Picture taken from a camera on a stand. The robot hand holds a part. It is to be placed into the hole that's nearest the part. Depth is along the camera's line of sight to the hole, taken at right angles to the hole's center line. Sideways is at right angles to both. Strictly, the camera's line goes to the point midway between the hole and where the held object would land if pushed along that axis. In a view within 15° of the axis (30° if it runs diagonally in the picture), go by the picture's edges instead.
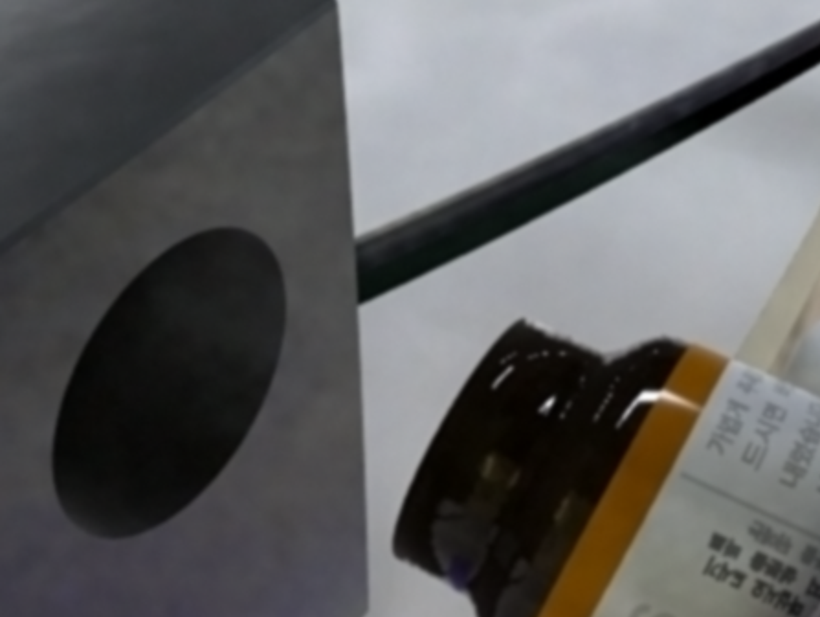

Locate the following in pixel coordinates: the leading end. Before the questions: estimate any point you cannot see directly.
(467,440)

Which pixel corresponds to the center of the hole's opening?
(180,388)

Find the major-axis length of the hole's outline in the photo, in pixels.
342

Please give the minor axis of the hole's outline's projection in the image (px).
184

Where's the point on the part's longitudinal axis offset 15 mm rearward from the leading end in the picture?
(665,540)

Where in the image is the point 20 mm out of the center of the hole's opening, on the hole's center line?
(396,501)

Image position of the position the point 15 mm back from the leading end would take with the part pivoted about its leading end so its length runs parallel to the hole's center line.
(670,527)

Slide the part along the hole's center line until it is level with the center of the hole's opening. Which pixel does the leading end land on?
(202,316)

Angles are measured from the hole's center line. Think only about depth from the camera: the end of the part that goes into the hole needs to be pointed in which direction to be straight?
Away from the camera

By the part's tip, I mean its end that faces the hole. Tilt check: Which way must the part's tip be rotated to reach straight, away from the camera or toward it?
The tip must be rotated 6° away from the camera.

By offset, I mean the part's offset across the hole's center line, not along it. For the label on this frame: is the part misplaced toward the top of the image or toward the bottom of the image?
Top

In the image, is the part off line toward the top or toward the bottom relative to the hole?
Toward the top

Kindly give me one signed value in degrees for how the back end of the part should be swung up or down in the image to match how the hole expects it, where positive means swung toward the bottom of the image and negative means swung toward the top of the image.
-3°

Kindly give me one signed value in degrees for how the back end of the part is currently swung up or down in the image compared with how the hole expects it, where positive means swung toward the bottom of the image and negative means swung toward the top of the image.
+3°

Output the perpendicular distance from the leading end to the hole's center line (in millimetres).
6.2
